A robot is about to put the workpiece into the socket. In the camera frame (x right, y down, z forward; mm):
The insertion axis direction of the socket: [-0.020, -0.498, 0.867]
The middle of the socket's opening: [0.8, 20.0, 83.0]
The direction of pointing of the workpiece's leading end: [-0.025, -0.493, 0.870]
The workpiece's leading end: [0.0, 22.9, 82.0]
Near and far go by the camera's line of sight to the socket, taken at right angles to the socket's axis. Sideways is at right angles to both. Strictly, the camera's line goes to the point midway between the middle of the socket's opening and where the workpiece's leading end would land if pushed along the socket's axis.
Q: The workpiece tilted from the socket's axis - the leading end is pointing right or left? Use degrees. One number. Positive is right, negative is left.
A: -0.3
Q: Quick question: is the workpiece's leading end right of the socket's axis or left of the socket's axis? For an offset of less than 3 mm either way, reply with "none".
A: none
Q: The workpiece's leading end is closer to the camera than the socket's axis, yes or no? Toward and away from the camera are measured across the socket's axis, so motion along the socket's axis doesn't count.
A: no
